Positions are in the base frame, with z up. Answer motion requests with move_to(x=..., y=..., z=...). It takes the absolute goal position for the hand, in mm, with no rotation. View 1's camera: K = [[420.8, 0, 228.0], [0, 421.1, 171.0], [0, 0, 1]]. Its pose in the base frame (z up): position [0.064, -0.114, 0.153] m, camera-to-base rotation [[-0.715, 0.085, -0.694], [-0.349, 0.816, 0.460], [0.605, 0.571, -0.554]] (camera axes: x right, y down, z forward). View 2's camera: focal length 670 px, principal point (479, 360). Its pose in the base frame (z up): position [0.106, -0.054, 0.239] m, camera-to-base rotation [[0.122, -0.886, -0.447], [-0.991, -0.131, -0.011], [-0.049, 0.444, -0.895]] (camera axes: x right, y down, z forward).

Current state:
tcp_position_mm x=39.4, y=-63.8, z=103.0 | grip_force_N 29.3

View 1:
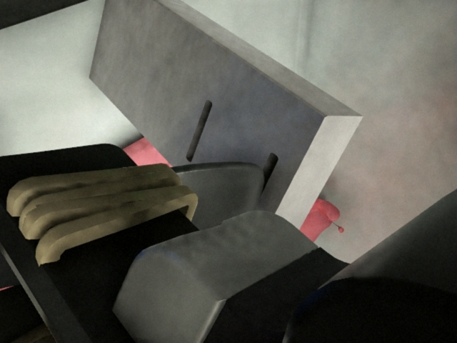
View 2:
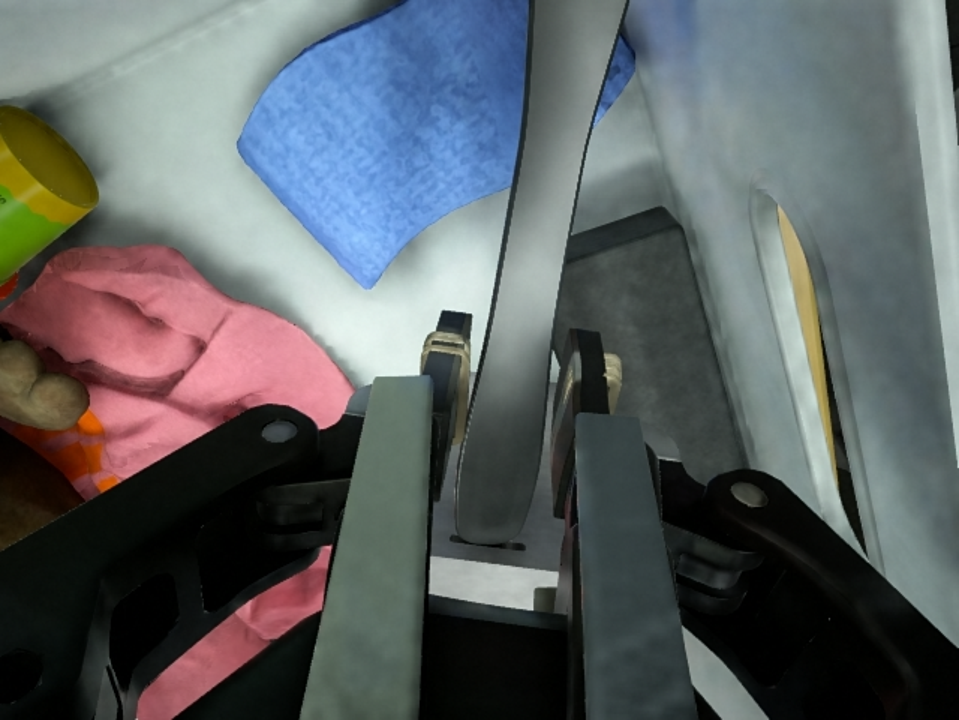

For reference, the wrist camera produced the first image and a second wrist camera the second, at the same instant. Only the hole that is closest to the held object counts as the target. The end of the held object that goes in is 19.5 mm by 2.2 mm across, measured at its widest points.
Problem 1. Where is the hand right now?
x=39.4, y=-63.8, z=103.0
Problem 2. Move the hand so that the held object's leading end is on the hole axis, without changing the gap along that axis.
move_to(x=39.4, y=-64.4, z=101.5)
